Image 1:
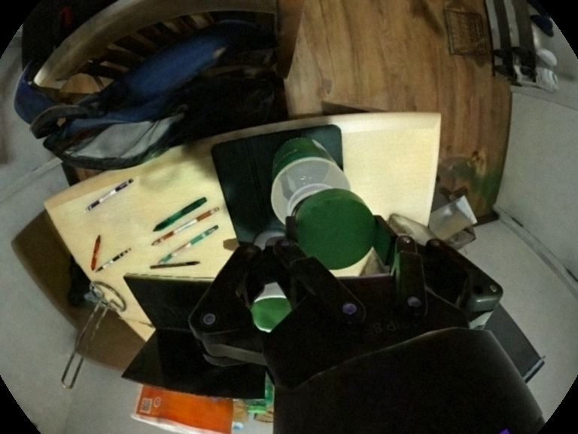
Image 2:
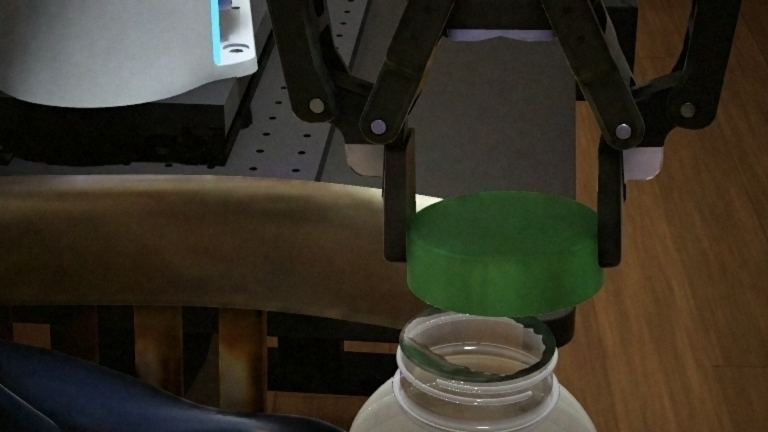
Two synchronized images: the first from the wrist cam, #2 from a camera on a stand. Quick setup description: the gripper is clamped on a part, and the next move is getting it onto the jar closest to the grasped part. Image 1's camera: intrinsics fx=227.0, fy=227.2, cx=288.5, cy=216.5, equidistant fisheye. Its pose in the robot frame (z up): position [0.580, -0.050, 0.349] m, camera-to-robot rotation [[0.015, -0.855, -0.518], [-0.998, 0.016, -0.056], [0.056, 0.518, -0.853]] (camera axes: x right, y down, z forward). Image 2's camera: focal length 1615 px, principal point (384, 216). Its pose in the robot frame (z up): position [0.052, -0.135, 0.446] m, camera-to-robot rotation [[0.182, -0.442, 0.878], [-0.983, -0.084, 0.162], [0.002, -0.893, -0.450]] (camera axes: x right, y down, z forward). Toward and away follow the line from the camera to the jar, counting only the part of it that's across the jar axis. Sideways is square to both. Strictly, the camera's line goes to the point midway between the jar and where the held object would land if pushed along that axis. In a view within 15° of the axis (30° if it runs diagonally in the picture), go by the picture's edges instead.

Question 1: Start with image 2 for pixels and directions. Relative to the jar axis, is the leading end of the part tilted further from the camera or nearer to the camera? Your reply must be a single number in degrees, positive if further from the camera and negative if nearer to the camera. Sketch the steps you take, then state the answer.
If it were straight, the part would be seen about 61° from end-on
It's seen about 68° from end-on
Its back end leans 68 - 61 = 7° further from the camera, so its leading end points nearer to the camera
Final answer: -7
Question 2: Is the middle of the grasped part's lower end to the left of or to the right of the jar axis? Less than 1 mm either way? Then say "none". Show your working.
Leading end at (505, 278), jar at (476, 338)
Gap along the axis ≈ 18.8 mm
Pushed straight on, it lands at (503, 331)
Its miss has a component of 26.2 px to the right
Scale that way ≈ 3.23 px/mm
Offset = 26.2 / 3.23 = 8.1 mm
Final answer: right
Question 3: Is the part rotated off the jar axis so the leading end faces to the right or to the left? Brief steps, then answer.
Leading end at (505, 278)
10 mm back along its center line: (505, 247)
If it were straight, that would be at (506, 249)
The difference has a component of 1.7 px to the left
At about 3.3 px/mm, that's 1.7 / 3.3 = 0.5 mm
Its back end leans asin(0.5 / 10) = 3° that way, so its leading end points to the right
Final answer: right
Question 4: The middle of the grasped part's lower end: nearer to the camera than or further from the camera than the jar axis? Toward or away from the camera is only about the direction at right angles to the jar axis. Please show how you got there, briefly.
Image 2: leading end at (505, 278), jar at (476, 338)
Image 1: leading end at (333, 225), jar at (318, 219)
Let g be the gap along the axis, d the offset away from image 2's camera, and s the offset to the right in image 2
s ≈ 8.1 mm
In image 2 it looks 18.9 mm out along the axis: 0.86 g + 0.52 d = 18.9
In image 1 it looks 7.6 mm out along the axis: 0.55 g - 0.81 d + 0.19 s = 7.6
Solving: g = 18.8 mm, d = 5.3 mm
Final answer: further
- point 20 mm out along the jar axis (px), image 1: (323, 233)
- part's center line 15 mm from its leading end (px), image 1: (336, 235)
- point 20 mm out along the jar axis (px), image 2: (478, 282)
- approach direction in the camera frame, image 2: [0.00, 0.89, 0.45]
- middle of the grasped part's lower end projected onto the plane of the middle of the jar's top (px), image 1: (328, 213)
